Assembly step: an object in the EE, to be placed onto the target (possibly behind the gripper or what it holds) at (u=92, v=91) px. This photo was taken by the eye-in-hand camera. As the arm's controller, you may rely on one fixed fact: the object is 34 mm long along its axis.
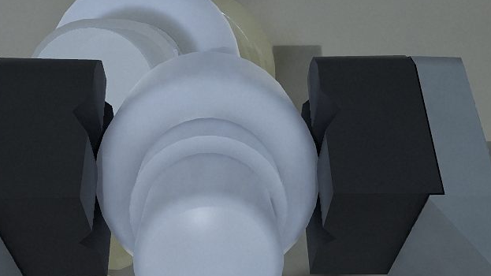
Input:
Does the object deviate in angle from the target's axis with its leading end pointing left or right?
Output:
Left
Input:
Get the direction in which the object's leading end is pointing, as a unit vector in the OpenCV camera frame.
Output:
[-0.05, -0.23, 0.97]
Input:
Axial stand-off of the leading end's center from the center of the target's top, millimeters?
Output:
Can't tell exactly when looking along the axis: probably 2 to 13 mm. A side view would settle it.
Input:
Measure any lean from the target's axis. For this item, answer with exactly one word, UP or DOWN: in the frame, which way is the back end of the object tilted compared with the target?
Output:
DOWN
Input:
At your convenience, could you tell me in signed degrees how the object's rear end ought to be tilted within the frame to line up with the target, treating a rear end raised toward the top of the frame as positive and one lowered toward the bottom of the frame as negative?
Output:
+5°
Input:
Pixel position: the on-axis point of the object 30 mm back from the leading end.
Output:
(208, 243)
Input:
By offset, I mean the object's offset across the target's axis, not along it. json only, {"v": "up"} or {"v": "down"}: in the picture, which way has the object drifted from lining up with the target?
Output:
{"v": "down"}
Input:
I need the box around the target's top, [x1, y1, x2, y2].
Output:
[24, 23, 158, 157]
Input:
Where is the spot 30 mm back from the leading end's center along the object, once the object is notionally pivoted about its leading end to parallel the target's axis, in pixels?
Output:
(193, 208)
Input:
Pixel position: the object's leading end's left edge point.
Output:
(113, 145)
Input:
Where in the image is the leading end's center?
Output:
(208, 144)
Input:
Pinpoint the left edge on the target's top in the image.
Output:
(23, 91)
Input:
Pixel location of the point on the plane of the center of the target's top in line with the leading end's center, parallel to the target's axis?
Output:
(209, 140)
